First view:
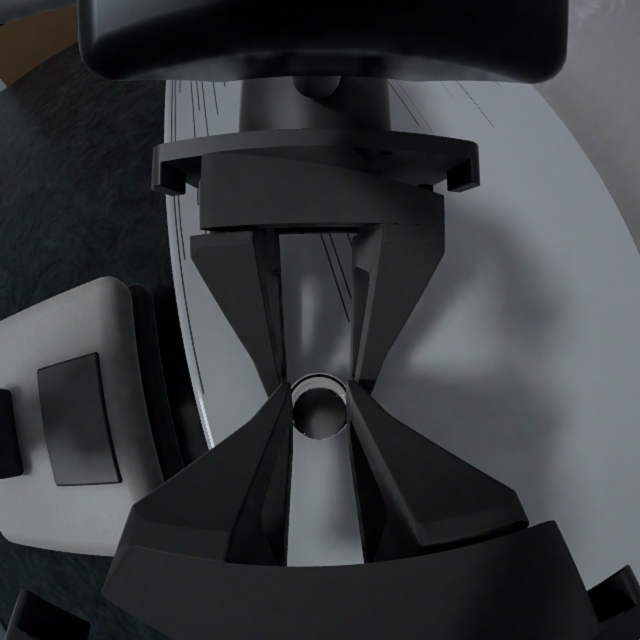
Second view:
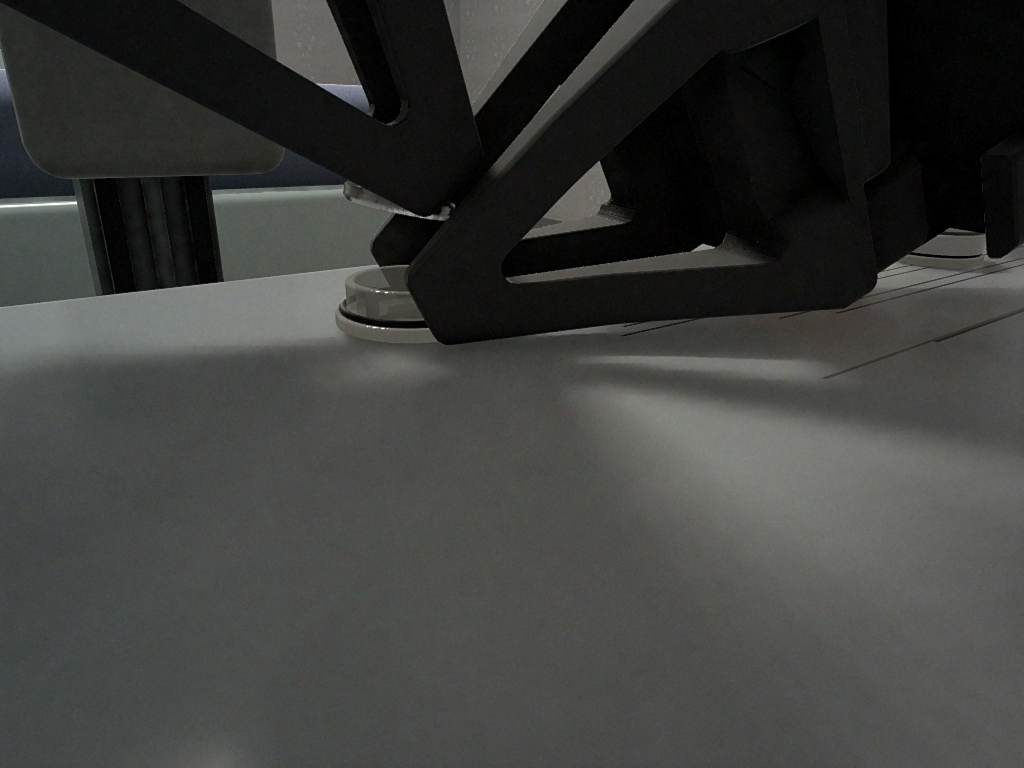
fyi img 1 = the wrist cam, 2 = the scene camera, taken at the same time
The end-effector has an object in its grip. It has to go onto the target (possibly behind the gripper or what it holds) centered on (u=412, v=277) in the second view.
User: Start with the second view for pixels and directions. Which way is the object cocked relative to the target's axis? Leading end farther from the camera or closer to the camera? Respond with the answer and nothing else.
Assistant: Closer
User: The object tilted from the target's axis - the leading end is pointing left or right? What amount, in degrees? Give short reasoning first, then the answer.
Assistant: Leading end at (398, 209)
10 mm back along its center line: (407, 152)
If it were straight, that would be at (396, 151)
The difference has a component of 11.4 px right
At about 5.71 px/mm, that's 11.4 / 5.71 = 2.0 mm
Its rear end leans asin(2.0 / 10) = 12° that way, so its leading end points left
=> Left, 12°
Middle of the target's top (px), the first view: (319, 406)
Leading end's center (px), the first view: (319, 414)
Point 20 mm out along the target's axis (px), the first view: (319, 409)
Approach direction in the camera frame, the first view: [-0.02, 0.23, 0.97]
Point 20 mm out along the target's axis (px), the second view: (409, 167)
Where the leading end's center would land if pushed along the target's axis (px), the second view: (400, 278)
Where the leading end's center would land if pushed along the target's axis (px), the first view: (319, 412)
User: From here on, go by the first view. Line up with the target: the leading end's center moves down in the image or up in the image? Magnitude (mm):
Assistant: Up, 2.3 mm
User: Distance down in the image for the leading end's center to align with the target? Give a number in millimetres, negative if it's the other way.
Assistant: -2.3
